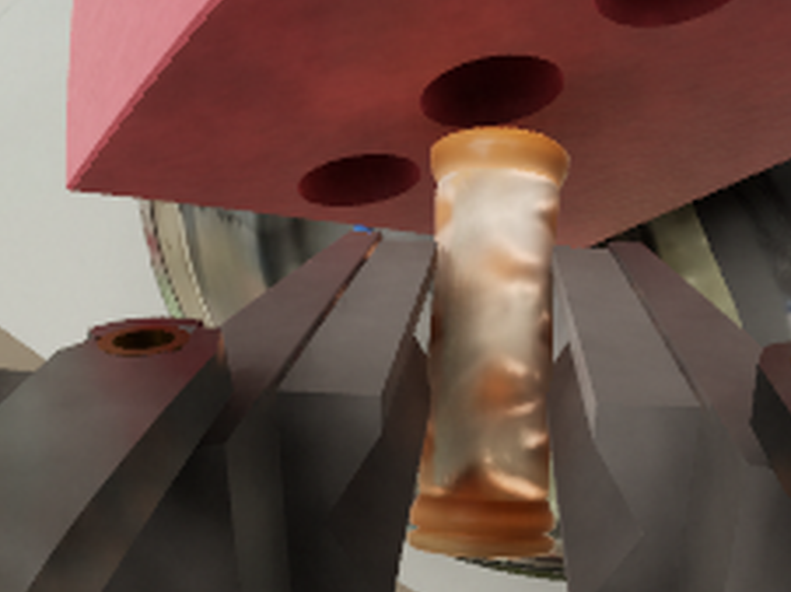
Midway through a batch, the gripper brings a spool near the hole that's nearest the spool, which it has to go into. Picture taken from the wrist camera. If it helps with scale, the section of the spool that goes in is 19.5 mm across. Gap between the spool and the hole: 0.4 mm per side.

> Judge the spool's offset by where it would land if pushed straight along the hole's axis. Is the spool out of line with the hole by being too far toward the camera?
No
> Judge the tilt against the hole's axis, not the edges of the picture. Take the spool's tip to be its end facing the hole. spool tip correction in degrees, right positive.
-13
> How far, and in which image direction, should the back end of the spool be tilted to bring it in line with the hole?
13° to the right
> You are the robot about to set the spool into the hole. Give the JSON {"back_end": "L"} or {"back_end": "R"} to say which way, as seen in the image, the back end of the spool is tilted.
{"back_end": "L"}
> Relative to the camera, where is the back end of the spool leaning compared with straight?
Away from the camera
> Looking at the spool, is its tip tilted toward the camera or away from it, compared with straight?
toward
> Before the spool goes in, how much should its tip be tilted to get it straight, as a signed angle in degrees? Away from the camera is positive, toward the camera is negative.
+3°
